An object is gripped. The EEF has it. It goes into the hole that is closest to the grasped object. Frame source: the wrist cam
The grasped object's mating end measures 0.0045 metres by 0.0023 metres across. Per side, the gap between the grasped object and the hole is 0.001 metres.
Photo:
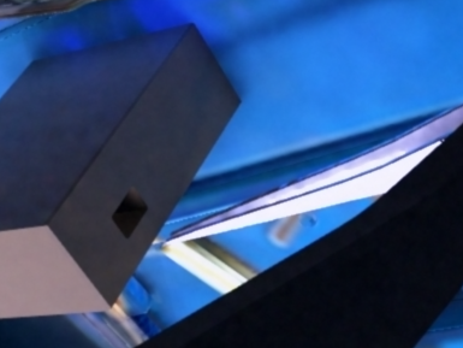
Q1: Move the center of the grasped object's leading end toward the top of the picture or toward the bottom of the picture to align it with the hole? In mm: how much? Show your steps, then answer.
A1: Leading end at (169, 237), hole at (130, 212)
Gap along the axis ≈ 0.4 mm
Pushed straight in, it lands at (167, 238)
Its miss has a component of 29.8 px toward the bottom of the picture
Scale that way ≈ 7.34 px/mm
Offset = 29.8 / 7.34 = 4.1 mm
So: 4.1 mm up
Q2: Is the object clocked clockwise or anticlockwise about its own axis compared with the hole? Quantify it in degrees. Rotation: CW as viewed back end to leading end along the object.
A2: 2 deg clockwise
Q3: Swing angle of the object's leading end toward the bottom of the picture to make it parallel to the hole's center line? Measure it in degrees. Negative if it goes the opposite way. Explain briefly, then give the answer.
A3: Leading end at (169, 237)
30 mm back along its center line: (340, 181)
If it were straight, that would be at (353, 217)
The difference has a component of 37.3 px toward the top of the picture
At about 8.07 px/mm, that's 37.3 / 8.07 = 4.6 mm
Its back end leans asin(4.6 / 30) = 9° that way, so its leading end points toward the bottom of the picture
So: -9
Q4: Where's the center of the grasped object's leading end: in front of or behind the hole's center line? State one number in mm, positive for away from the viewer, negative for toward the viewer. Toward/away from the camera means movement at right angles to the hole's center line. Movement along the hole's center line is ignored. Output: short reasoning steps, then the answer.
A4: Leading end at (169, 237), hole at (130, 212)
Gap along the axis ≈ 0.4 mm
Pushed straight in, it lands at (167, 238)
Its miss has a component of 34.4 px away from the viewer
Scale that way ≈ 4.92 px/mm
Offset = 34.4 / 4.92 = 7.0 mm
So: 7.0
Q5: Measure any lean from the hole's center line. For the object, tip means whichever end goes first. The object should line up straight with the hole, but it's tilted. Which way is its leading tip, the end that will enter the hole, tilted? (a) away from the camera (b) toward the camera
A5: a
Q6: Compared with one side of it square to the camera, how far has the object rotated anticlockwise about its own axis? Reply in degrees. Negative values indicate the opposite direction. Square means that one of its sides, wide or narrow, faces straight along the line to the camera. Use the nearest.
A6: 30
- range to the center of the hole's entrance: 15.4 cm
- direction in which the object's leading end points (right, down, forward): [-0.78, 0.26, 0.57]
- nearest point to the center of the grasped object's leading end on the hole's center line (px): (132, 212)
